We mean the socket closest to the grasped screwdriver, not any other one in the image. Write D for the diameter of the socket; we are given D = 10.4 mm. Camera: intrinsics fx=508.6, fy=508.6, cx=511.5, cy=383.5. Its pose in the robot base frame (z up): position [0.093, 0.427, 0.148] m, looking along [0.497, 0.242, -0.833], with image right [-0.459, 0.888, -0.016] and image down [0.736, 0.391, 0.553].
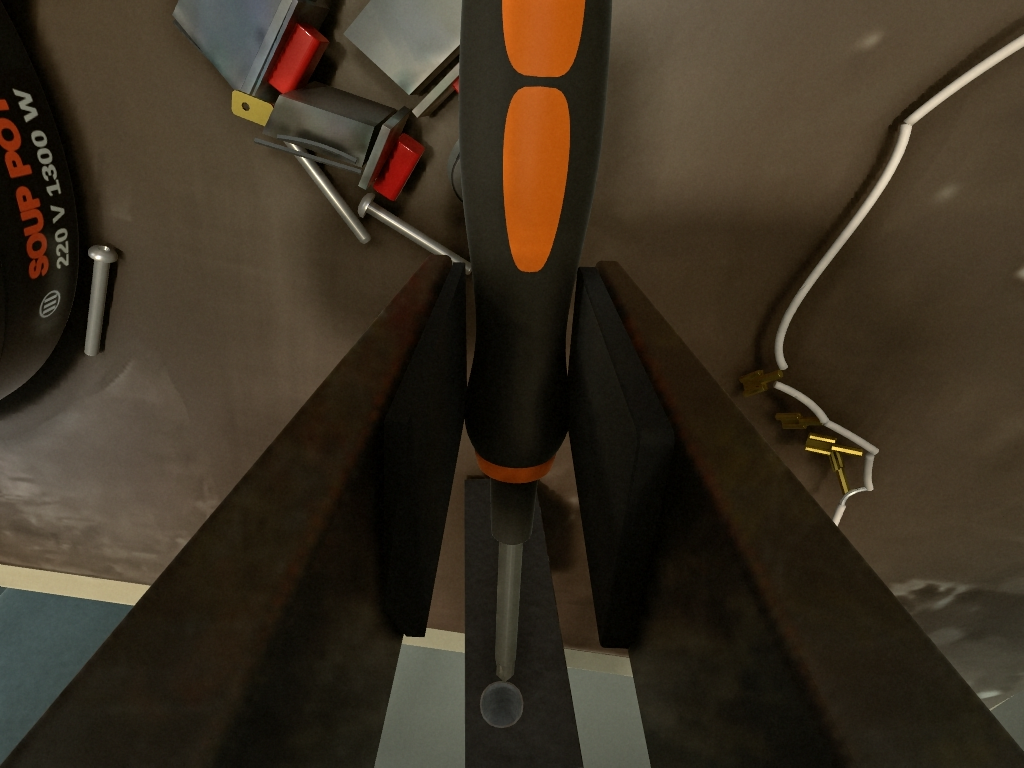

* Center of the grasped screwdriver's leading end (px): (504, 680)
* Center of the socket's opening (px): (501, 703)
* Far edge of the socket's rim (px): (502, 682)
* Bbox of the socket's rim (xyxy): [481, 682, 521, 726]
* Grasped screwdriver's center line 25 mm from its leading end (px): (507, 606)
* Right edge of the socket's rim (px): (521, 704)
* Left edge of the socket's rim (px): (481, 702)
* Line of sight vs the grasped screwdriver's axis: 35°
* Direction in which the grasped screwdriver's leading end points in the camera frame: [-0.04, 0.91, 0.42]
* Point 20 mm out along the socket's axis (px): (503, 662)
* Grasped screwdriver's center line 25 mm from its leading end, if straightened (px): (507, 621)
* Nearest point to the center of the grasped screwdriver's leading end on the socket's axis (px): (502, 679)
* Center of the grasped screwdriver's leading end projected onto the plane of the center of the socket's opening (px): (503, 704)

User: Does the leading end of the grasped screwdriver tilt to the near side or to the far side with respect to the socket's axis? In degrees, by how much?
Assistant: 9° to the near side

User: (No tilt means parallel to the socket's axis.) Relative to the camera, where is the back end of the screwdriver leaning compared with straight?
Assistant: Away from the camera

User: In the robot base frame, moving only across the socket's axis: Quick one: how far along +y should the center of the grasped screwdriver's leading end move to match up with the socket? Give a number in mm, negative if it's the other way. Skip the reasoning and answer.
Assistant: 0

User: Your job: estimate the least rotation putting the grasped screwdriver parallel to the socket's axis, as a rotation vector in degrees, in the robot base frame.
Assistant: [-4, 8, 0]

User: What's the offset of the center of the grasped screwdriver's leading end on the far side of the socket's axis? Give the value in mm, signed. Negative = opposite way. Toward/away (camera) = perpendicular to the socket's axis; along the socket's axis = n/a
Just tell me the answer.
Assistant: 0

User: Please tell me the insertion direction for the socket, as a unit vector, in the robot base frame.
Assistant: [0.90, 0.43, 0.00]
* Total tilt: 9°
